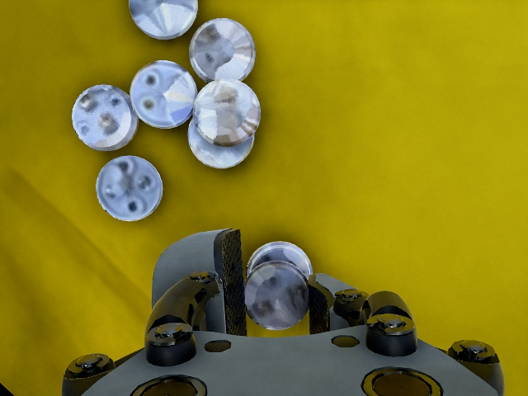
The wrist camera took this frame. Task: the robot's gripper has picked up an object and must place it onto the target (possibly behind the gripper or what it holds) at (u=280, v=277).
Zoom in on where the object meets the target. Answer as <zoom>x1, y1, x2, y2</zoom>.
<zoom>200, 170, 360, 330</zoom>
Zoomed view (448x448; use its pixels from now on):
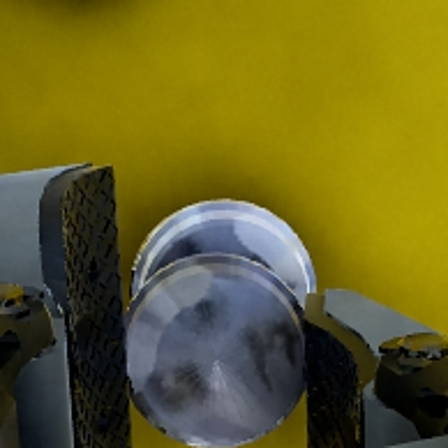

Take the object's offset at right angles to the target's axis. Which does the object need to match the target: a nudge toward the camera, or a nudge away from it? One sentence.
It needs a nudge toward the camera.

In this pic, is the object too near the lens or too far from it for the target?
Too far

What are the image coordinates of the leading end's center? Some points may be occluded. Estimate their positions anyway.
(214, 347)

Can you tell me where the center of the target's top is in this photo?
(225, 300)

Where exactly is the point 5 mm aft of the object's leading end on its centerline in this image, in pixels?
(215, 356)

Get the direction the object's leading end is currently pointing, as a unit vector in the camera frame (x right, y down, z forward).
[0.01, -0.04, 1.00]

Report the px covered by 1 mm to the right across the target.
7.3

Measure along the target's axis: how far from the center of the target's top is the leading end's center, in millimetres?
3.7 mm

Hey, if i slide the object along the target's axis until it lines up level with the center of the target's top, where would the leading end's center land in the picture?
(214, 339)
